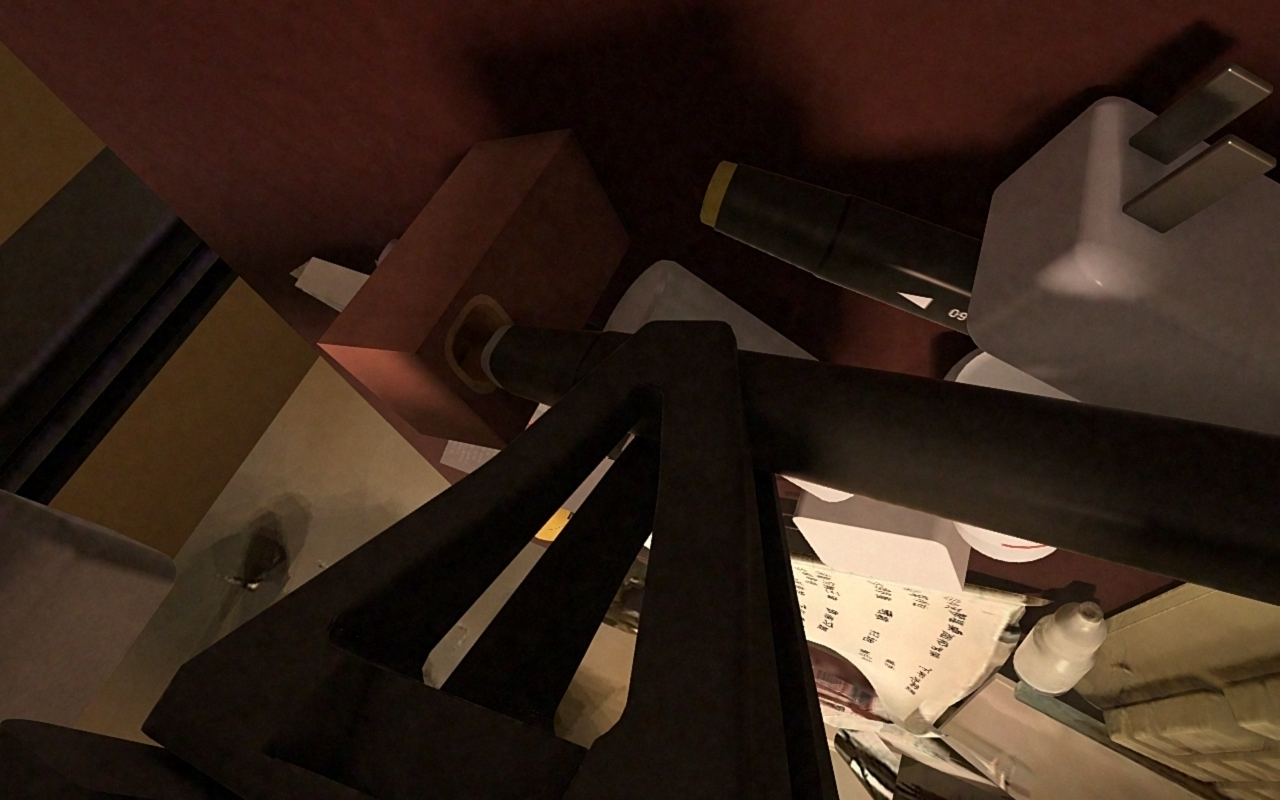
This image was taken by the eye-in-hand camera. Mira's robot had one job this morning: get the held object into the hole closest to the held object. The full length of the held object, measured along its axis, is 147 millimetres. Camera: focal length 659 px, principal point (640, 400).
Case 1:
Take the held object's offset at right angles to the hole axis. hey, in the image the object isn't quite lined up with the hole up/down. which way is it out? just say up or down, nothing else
down

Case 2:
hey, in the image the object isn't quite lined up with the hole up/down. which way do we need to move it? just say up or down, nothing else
up

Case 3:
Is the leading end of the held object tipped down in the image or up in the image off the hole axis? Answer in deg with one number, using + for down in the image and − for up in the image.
-5

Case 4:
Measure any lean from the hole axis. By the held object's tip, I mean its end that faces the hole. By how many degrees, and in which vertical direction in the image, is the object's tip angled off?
5° up

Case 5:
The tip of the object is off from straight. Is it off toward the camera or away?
away

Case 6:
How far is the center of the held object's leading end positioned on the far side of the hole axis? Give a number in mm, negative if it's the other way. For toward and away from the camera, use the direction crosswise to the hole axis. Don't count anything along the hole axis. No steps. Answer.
2.5

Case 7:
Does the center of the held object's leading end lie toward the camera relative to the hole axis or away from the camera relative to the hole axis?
Away
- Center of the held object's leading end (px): (503, 356)
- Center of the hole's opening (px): (484, 344)
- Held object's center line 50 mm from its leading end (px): (731, 405)
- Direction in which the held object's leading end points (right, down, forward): [-0.80, -0.18, 0.57]
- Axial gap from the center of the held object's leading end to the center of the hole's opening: 3.0 mm
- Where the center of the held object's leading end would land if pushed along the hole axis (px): (492, 355)
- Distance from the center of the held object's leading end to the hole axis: 3.1 mm
